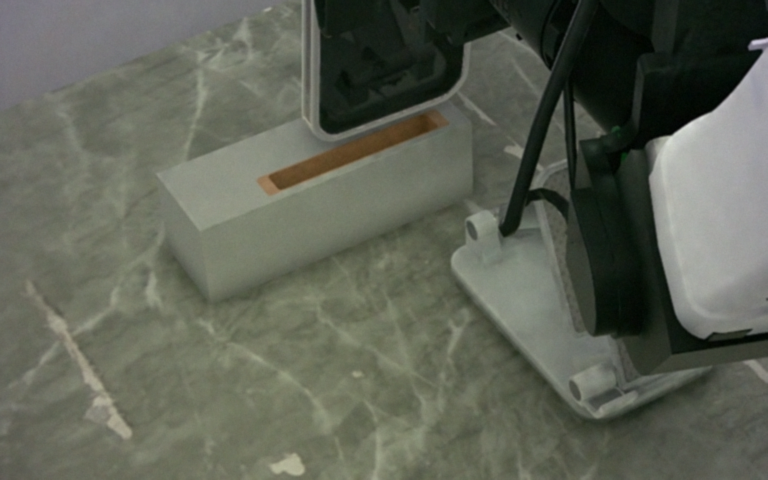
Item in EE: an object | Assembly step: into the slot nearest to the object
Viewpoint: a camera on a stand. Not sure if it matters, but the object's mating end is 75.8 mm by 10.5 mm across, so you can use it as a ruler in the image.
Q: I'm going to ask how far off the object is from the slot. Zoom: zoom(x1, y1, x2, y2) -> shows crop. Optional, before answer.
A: zoom(90, 0, 540, 450)
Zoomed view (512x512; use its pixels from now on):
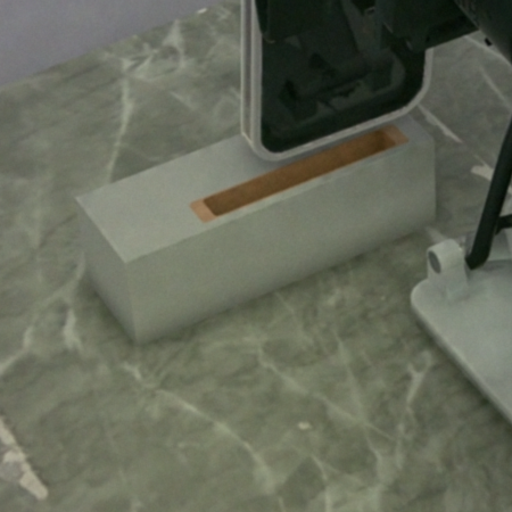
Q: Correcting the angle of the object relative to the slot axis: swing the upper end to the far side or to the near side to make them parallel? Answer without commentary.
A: Far side
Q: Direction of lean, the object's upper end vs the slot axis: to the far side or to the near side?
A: Near side
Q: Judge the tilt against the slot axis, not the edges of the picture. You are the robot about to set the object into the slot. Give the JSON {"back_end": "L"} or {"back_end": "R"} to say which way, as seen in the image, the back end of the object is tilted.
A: {"back_end": "R"}
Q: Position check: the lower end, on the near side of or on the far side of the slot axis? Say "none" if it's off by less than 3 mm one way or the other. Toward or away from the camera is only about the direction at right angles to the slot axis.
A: Far side
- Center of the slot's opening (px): [300, 172]
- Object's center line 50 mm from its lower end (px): [340, 26]
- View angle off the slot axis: 51 deg
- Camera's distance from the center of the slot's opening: 78.6 cm
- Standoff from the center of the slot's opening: 7.9 mm
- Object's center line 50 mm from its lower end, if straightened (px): [329, 20]
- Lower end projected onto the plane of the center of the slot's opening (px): [336, 147]
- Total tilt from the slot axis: 6 deg
